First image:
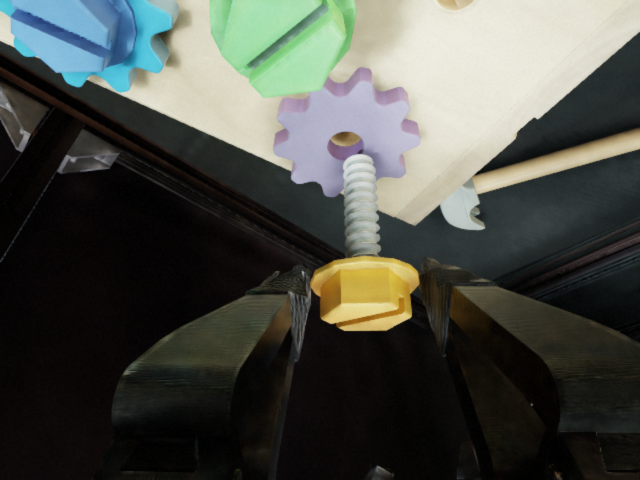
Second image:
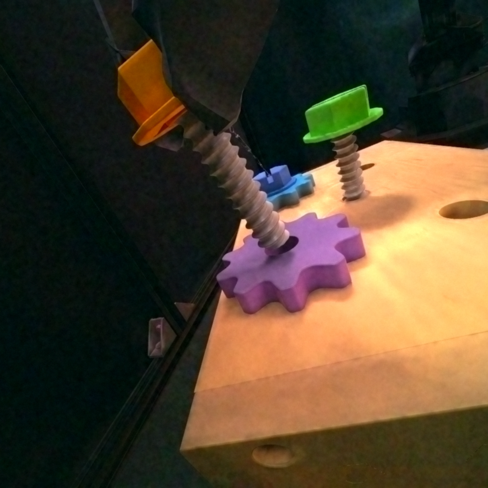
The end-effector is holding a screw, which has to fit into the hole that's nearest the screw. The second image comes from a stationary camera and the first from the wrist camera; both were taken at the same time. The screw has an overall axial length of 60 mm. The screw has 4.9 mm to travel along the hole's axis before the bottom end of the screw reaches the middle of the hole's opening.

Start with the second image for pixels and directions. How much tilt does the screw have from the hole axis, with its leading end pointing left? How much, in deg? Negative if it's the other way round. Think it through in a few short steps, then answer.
Leading end at (275, 240)
50 mm back along its center line: (184, 97)
If it were straight, that would be at (211, 83)
The difference has a component of 29.3 px left
At about 3.79 px/mm, that's 29.3 / 3.79 = 7.7 mm
Its tail end leans asin(7.7 / 50) = 9° that way, so its leading end points right
Answer: -9
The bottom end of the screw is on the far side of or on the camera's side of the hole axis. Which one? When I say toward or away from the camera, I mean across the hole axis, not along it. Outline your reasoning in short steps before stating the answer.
The second image: leading end at (275, 240), hole at (281, 245)
The first image: leading end at (358, 162), hole at (345, 146)
Let g be the gap along the axis, d the offset away from the second image's camera, and s the offset to the right in the second image
s ≈ -1.1 mm
In the second image it looks 2.1 mm out along the axis: 0.91 g + 0.42 d = 2.1
In the first image it looks 4.5 mm across the axis (right is positive): -0.89 d + 0.45 s = 4.5
Solving: g = 4.9 mm, d = -5.6 mm
Answer: Camera's side
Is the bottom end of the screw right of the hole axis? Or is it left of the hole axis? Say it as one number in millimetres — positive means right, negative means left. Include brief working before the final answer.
Leading end at (275, 240), hole at (281, 245)
Gap along the axis ≈ 4.9 mm
Pushed straight in, it lands at (280, 252)
Its miss has a component of 3.0 px left
Scale that way ≈ 2.78 px/mm
Offset = 3.0 / 2.78 = 1.1 mm
Answer: -1.1
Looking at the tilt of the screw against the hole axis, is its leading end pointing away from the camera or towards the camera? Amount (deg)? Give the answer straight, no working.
5° away
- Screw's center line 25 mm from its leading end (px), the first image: (360, 220)
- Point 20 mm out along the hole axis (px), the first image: (346, 184)
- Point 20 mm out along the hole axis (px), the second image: (261, 196)
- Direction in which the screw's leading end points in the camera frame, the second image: [0.53, 0.74, 0.42]
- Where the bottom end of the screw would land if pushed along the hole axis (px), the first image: (357, 154)
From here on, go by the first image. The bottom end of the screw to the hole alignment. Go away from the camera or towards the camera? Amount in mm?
3.6 mm towards
